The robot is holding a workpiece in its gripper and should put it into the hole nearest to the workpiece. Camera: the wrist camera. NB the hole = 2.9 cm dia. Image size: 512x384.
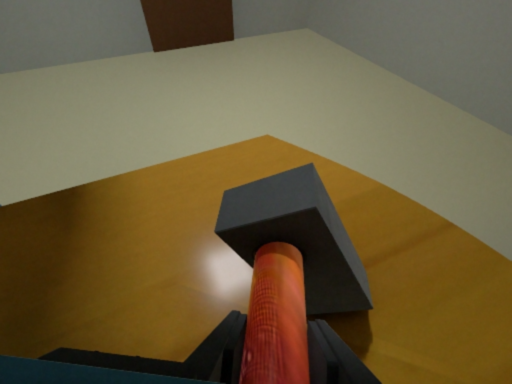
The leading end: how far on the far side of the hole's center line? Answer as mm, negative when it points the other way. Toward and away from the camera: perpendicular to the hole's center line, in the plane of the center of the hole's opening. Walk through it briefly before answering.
Leading end at [278, 258], hole at [278, 256]
Gap along the axis ≈ 3.4 mm
Pushed straight in, it lands at [278, 252]
Its miss has a component of 3.9 px to the near side
Scale that way ≈ 0.9 px/mm
Offset = 3.9 / 0.9 = 4.3 mm
Final answer: -4.3
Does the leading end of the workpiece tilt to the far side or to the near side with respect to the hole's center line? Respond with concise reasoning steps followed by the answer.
If it were straight, the workpiece would be seen about 61° from end-on
It's seen about 48° from end-on
Its rear end leans 61 - 48 = 13° to the near side, so its leading end points to the far side
Final answer: far side
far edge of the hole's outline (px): [278, 268]
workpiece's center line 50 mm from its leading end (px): [276, 355]
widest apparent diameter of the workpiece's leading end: 47 px
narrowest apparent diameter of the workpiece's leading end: 32 px
